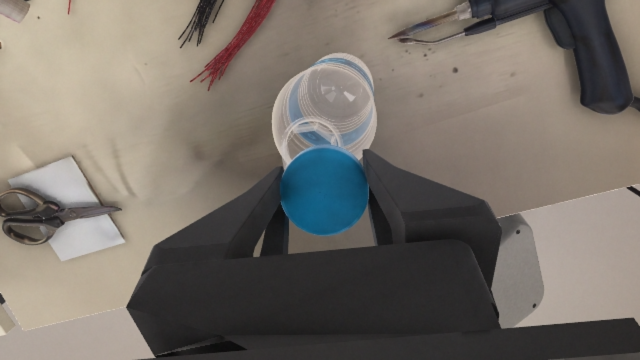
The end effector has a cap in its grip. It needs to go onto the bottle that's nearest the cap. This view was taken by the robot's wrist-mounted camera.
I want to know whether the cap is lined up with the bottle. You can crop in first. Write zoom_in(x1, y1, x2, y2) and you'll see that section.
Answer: zoom_in(260, 100, 470, 310)
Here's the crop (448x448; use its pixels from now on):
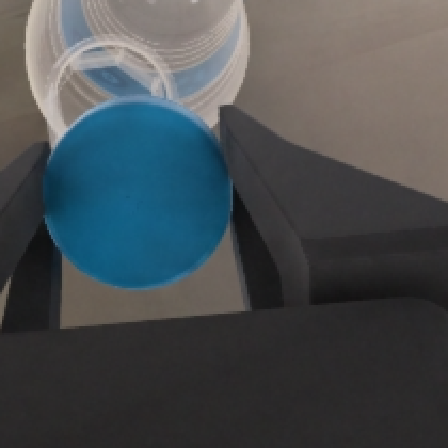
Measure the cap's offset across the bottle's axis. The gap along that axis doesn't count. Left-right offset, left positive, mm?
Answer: -11 mm
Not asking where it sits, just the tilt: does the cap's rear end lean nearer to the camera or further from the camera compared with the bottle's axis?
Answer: nearer
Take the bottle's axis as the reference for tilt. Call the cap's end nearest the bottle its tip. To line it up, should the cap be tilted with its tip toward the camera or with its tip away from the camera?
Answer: Tilt it 12° with its tip toward the camera.
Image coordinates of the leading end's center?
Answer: x=139, y=184
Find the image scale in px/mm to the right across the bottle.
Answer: 4.6
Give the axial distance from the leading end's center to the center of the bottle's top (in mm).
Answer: 33 mm
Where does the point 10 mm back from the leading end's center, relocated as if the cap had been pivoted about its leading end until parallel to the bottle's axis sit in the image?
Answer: x=133, y=205
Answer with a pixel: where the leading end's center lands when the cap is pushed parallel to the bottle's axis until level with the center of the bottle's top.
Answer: x=154, y=128
